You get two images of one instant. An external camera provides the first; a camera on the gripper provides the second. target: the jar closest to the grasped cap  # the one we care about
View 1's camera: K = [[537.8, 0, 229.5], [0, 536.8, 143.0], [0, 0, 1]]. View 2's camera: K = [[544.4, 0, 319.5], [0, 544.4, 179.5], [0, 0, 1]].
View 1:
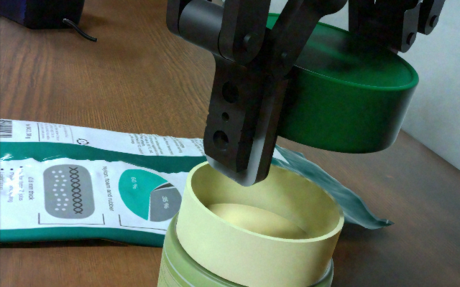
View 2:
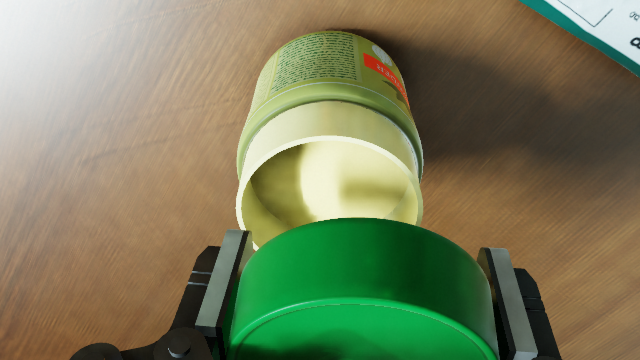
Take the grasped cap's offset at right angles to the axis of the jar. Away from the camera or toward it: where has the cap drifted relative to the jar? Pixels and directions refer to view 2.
Away from it
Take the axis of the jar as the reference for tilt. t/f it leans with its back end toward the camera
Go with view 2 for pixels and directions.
false
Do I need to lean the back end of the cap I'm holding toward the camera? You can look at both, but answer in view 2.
Yes.
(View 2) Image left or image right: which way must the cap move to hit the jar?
Image left
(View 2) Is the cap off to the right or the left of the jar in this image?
The right
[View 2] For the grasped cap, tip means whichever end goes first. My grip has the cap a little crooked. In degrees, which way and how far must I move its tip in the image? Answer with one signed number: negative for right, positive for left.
4°
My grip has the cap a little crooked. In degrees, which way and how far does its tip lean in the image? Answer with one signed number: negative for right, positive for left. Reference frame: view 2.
-4°
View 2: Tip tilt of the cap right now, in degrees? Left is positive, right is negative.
-4°
